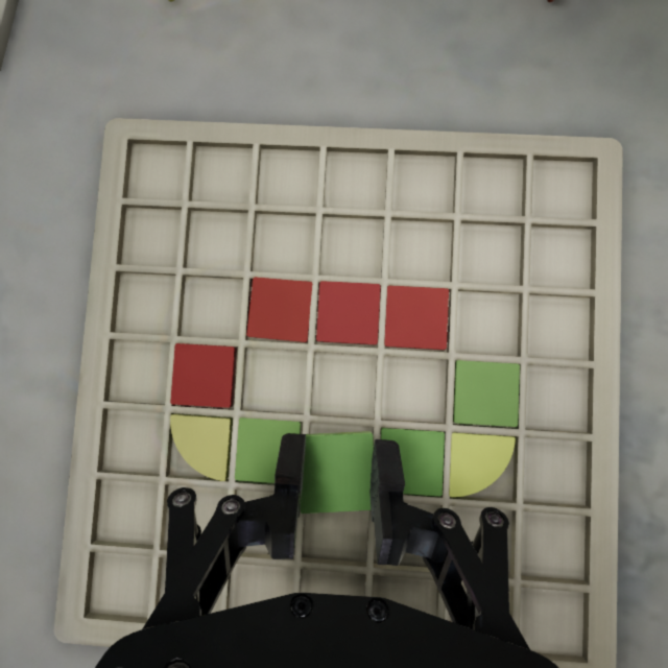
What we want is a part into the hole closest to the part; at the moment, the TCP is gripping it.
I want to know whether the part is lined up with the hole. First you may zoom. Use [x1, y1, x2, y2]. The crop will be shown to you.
[270, 390, 420, 540]
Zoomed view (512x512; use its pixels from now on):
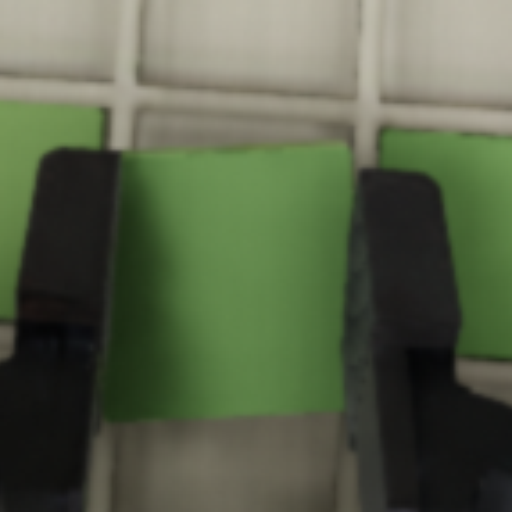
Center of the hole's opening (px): (238, 229)
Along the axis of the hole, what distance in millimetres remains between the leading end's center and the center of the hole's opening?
Unclear when looking along the axis: probably 14 to 32 mm. A side view would help.
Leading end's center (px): (227, 274)
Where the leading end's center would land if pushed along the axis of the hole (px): (233, 216)
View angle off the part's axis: 14.5 degrees
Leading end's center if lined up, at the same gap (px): (232, 289)
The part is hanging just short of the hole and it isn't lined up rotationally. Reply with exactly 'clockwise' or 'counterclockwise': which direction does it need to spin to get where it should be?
clockwise
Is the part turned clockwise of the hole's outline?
No.
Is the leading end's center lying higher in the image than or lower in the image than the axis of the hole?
Higher
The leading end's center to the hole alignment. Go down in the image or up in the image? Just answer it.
Down
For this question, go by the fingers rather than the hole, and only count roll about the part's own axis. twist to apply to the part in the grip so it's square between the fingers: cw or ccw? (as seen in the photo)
cw
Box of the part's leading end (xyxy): [95, 139, 359, 410]
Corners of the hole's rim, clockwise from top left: (134, 108), (356, 123), (344, 351), (119, 335)
